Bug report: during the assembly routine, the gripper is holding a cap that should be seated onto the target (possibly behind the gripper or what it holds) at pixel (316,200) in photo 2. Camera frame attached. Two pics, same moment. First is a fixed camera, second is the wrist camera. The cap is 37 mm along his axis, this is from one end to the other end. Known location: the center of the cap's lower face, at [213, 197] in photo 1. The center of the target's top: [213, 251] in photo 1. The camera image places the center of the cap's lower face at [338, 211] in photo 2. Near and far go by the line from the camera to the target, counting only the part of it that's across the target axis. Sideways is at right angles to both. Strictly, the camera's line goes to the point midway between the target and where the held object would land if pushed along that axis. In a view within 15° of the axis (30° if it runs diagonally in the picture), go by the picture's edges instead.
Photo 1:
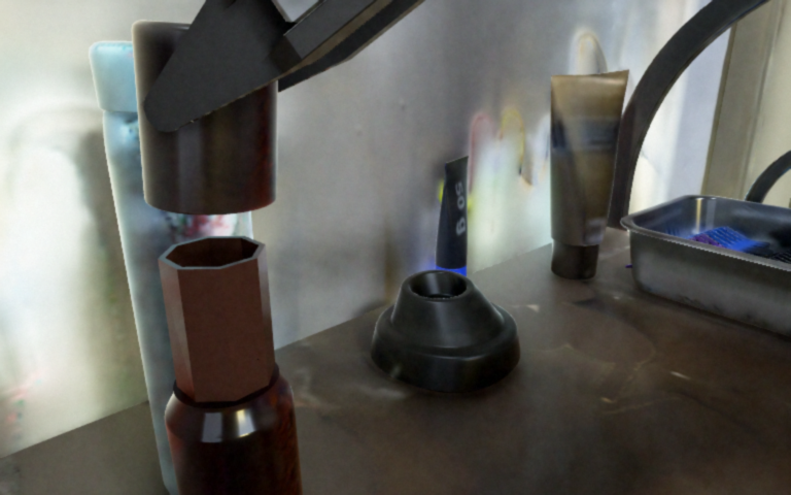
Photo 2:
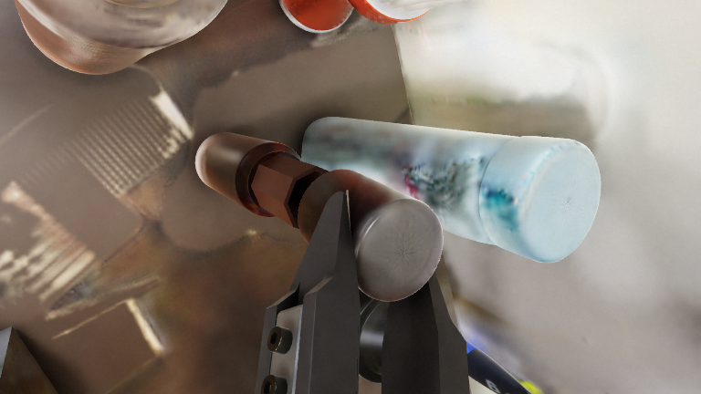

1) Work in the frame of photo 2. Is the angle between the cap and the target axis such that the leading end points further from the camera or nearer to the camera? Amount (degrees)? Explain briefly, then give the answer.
If it were straight, the cap would be seen about 32° from end-on
It's seen about 32° from end-on
Its tail end leans 32 - 32 = 0°
So: 0 degrees

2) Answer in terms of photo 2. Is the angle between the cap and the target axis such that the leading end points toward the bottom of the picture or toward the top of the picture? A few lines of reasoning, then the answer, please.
Leading end at [338, 211]
30 mm back along its center line: [387, 242]
If it were straight, that would be at [390, 236]
The difference has a component of 6.9 px toward the bottom of the picture
At about 3.63 px/mm, that's 6.9 / 3.63 = 1.9 mm
Its tail end leans asin(1.9 / 30) = 4° that way, so its leading end points toward the top of the picture
So: up

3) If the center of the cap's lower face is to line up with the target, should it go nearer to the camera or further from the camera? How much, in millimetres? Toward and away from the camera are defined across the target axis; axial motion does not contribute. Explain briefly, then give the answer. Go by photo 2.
Photo 2: leading end at [338, 211], target at [316, 200]
Photo 1: leading end at [213, 197], target at [213, 251]
Let g be the gap along the axis, d the offset away from photo 2's camera, and s the offset downward in photo 2
s ≈ 0.4 mm
In photo 2 it looks 8.1 mm out along the axis: 0.49 g + 0.87 d = 8.1
In photo 1 it looks 12.3 mm out along the axis: 0.94 g + 0.3 d - 0.13 s = 12.3
Solving: g = 12.4 mm, d = 2.3 mm
So: nearer, 2.3 mm

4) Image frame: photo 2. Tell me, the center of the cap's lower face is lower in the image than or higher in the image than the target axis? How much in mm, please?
lower, 0.4 mm

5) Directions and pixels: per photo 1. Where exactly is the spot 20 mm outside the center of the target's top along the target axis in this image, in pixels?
[203, 166]

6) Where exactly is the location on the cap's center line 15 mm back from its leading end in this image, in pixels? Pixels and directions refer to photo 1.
[210, 131]

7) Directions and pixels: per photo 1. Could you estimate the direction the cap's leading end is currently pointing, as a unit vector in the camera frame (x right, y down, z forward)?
[-0.06, 0.94, 0.34]

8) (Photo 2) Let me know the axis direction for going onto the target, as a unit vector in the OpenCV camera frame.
[-0.50, -0.20, 0.84]

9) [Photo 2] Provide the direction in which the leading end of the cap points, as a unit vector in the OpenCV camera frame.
[-0.47, -0.26, 0.84]

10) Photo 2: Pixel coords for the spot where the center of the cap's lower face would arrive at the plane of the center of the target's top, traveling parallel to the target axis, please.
[321, 204]

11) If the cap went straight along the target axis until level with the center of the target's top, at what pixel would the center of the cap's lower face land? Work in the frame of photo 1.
[218, 247]

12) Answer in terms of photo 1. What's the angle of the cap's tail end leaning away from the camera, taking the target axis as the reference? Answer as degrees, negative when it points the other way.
-2

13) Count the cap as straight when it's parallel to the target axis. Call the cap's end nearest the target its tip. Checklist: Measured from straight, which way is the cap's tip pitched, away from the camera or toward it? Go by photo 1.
The tip is pitched 2° away from the camera.
